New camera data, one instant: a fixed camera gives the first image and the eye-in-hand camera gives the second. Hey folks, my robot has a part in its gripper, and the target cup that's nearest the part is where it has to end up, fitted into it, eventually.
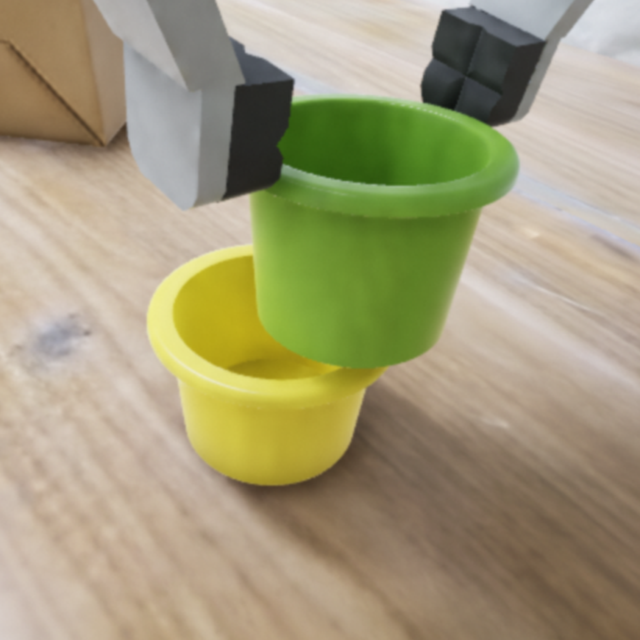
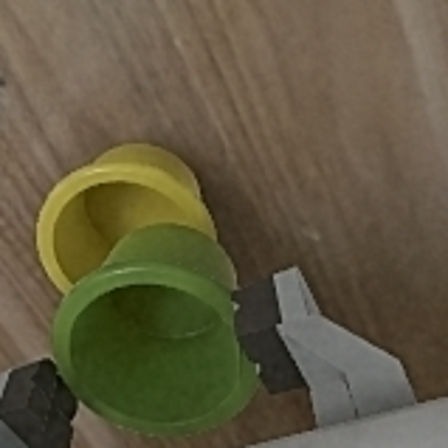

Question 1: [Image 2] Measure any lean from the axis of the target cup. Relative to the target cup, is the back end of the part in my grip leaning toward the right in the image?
No
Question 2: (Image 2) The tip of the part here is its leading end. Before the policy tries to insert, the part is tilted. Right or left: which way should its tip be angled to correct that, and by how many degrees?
Left, 2 degrees
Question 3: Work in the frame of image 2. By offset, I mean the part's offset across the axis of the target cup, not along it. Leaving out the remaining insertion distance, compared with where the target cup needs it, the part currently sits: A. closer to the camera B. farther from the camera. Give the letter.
B
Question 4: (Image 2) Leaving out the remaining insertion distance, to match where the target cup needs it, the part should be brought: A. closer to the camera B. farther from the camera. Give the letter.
A
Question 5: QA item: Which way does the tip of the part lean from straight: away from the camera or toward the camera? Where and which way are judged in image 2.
The tip leans 3° away from the camera.
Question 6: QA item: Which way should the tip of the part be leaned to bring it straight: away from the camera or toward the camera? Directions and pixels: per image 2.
The tip should be leaned 3° toward the camera.
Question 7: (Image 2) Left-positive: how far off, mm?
-15.5 mm
